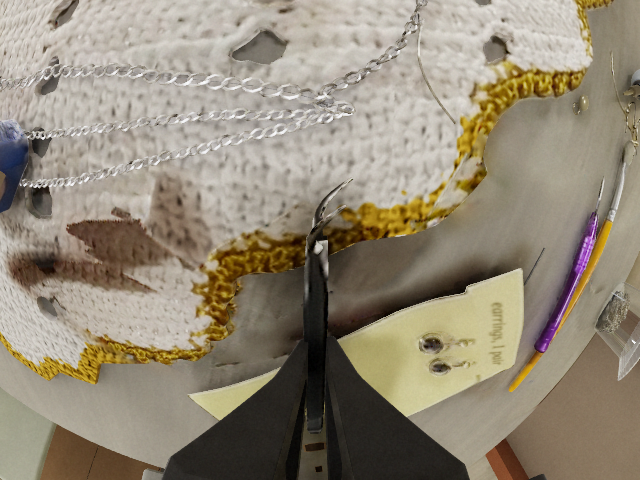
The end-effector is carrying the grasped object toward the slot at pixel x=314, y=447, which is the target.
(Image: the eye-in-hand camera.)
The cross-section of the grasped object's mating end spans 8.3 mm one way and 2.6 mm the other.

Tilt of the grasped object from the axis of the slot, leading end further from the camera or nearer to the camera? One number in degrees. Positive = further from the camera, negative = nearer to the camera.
-4

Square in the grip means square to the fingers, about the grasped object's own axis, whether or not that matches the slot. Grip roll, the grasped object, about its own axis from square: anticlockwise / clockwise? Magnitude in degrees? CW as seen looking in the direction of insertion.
Anticlockwise, 2°

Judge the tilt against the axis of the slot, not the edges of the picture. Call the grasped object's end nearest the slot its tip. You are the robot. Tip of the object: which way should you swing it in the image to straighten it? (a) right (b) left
a

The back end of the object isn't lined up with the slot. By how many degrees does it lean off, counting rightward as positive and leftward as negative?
+5°

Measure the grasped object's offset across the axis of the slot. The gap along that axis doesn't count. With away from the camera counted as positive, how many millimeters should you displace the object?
-6.6 mm

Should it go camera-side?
Yes.

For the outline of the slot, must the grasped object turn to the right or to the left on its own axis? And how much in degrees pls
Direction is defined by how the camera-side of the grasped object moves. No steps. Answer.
Right, 8°

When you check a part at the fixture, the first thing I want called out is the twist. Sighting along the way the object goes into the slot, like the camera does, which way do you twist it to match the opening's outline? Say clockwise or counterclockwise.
counterclockwise

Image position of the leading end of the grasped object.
(314, 432)

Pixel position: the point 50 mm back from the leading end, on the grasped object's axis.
(315, 369)

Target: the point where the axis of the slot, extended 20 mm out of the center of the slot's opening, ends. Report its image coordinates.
(311, 430)

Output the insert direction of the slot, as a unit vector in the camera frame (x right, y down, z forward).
[0.06, 0.92, 0.39]

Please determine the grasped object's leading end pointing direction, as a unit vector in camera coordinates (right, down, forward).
[-0.02, 0.95, 0.32]

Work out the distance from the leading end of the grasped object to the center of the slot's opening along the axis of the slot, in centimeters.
0.54 cm

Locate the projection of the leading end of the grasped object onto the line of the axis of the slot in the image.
(314, 442)

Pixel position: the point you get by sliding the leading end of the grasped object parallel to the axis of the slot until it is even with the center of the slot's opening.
(315, 436)
